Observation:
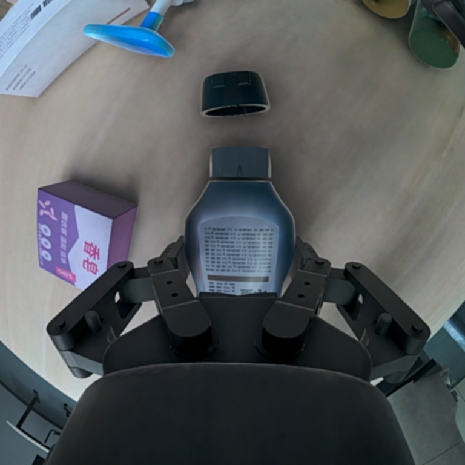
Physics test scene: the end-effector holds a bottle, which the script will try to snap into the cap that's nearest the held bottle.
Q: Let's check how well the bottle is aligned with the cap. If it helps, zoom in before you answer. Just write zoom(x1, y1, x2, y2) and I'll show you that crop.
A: zoom(110, 50, 400, 340)
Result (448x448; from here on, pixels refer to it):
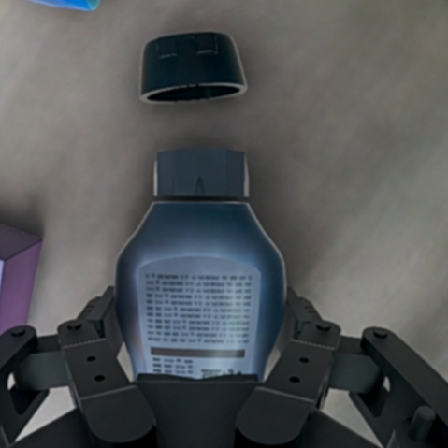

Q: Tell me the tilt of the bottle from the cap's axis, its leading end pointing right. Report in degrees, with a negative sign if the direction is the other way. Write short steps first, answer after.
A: Leading end at (201, 153)
50 mm back along its center line: (200, 284)
If it were straight, that would be at (212, 279)
The difference has a component of 12.1 px left
At about 2.52 px/mm, that's 12.1 / 2.52 = 4.8 mm
Its rear end leans asin(4.8 / 50) = 6° that way, so its leading end points right
Answer: +6

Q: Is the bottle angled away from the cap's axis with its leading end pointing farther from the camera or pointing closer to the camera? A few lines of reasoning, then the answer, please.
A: If it were straight, the bottle would be seen about 90° from end-on
It's seen about 83° from end-on
Its rear end leans 90 - 83 = 7° closer to the camera, so its leading end points farther from the camera
Answer: farther
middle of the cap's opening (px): (193, 93)
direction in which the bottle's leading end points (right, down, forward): [0.00, -0.97, -0.23]
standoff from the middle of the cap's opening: 23.1 mm
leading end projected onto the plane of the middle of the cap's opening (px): (195, 93)
